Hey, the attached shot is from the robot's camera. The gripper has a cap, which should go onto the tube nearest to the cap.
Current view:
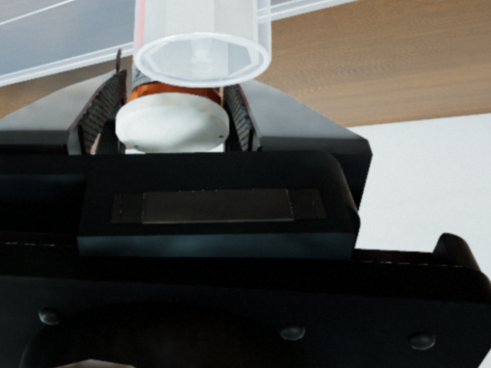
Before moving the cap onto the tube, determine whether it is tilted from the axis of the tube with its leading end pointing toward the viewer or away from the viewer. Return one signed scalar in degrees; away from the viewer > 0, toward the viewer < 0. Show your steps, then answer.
Leading end at (171, 119)
10 mm back along its center line: (171, 149)
If it were straight, that would be at (171, 151)
The difference has a component of 1.4 px toward the viewer
At about 0.8 px/mm, that's 1.4 / 0.8 = 1.7 mm
Its tail end leans asin(1.7 / 10) = 10° that way, so its leading end points away from the viewer
Answer: 10

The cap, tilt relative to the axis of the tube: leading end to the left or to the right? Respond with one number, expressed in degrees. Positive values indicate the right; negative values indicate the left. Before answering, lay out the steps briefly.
Leading end at (171, 119)
10 mm back along its center line: (171, 149)
If it were straight, that would be at (171, 151)
The difference has a component of 0.7 px to the right
At about 3.37 px/mm, that's 0.7 / 3.37 = 0.2 mm
Its tail end leans asin(0.2 / 10) = 1° that way, so its leading end points to the left
Answer: -1

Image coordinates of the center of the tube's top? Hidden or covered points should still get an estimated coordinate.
(174, 107)

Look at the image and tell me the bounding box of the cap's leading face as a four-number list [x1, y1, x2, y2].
[116, 91, 228, 143]

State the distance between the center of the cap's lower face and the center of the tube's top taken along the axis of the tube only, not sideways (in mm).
4.8
